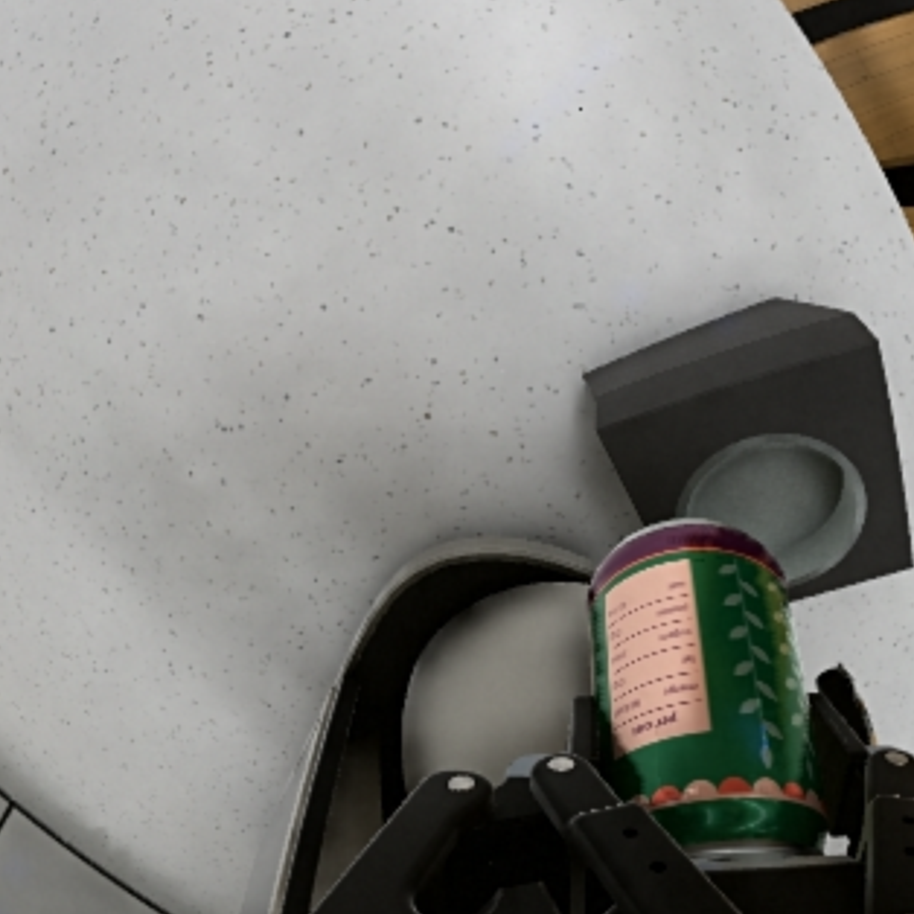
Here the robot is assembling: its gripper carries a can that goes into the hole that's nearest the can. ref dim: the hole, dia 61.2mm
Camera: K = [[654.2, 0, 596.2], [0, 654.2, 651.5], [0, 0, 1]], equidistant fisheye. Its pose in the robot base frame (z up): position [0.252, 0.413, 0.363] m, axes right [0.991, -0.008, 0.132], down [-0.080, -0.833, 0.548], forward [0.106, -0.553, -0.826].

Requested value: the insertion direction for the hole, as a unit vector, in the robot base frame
[0.15, 0.25, -0.96]
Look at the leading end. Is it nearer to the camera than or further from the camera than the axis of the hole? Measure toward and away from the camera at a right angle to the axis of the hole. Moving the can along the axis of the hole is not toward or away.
nearer
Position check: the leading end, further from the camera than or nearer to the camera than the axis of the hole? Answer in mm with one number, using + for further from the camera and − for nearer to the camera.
-12.0
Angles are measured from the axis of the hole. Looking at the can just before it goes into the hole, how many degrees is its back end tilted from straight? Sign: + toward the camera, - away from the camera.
-5°
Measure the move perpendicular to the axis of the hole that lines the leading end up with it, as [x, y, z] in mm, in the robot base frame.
[33.6, -2.4, 4.6]
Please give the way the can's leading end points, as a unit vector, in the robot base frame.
[0.12, 0.33, -0.94]
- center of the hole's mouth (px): [772, 519]
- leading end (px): [684, 582]
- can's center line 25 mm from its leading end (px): [693, 649]
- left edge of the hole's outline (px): [687, 536]
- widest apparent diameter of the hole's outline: 174 px
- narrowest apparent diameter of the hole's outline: 138 px
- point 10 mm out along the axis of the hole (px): [778, 536]
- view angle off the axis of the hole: 38°
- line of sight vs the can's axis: 47°
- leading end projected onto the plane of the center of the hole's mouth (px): [676, 510]
